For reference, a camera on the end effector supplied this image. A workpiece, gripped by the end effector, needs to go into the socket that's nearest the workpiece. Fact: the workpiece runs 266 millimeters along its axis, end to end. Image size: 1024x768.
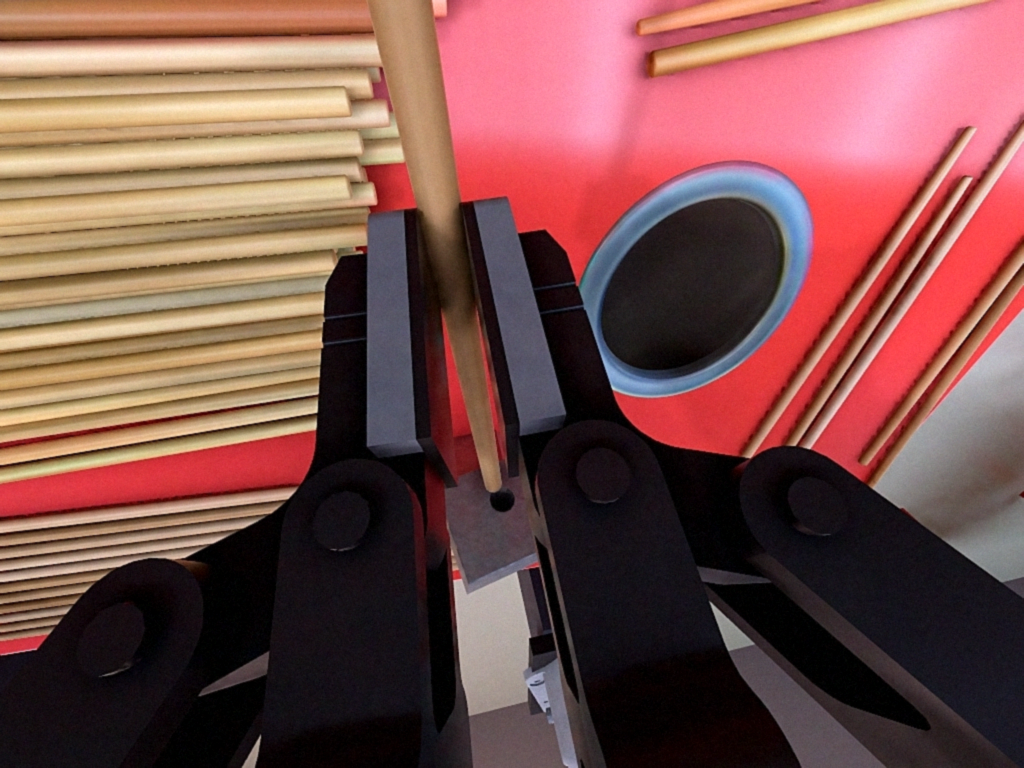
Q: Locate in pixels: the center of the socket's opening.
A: [502, 499]

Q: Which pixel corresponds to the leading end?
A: [493, 484]

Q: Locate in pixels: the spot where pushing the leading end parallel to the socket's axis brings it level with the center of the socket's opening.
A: [492, 486]

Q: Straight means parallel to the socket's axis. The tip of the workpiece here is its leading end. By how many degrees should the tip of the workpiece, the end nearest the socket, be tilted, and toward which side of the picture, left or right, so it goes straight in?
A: 8° to the left

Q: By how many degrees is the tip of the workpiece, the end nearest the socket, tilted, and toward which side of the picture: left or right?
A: 8° to the right

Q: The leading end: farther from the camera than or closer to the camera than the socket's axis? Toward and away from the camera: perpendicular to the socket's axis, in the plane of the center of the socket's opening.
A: Farther
